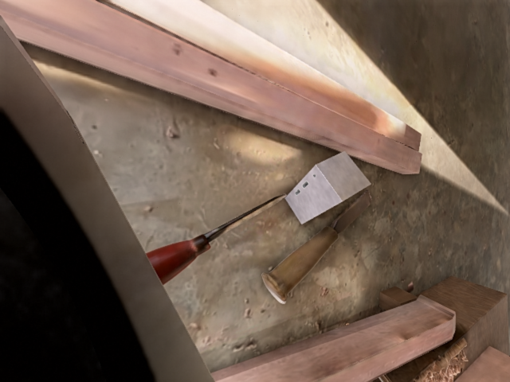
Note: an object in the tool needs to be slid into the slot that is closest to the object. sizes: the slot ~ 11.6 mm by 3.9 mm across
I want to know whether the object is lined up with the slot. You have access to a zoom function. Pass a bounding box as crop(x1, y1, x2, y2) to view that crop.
crop(230, 150, 330, 250)
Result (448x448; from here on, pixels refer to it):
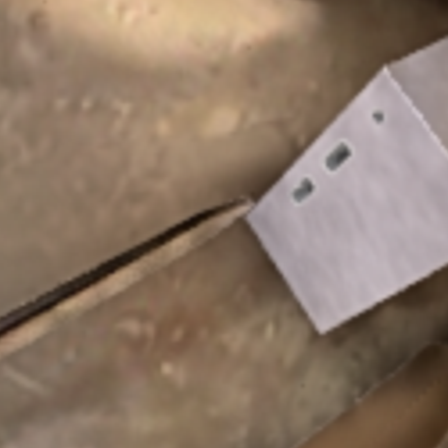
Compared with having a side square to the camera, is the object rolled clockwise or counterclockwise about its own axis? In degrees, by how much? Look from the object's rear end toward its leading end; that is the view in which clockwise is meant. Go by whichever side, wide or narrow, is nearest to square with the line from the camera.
Unclear from this view: somewhere between 4° counterclockwise and 35° counterclockwise. A closer look or another angle would help.
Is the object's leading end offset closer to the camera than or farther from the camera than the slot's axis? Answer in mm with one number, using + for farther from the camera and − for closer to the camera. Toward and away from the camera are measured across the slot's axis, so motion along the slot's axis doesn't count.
-0.1
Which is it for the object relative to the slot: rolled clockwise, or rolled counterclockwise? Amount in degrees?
Hard to tell from this view: somewhere between 12° clockwise and 20° counterclockwise. A closer look or another angle would help.
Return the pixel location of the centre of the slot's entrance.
(337, 157)
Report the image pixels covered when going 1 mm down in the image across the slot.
4.2
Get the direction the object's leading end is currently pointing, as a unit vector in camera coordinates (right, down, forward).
[0.84, -0.42, 0.34]
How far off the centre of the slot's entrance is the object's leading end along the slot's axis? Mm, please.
25.8 mm
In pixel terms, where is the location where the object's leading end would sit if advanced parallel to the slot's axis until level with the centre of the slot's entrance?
(337, 157)
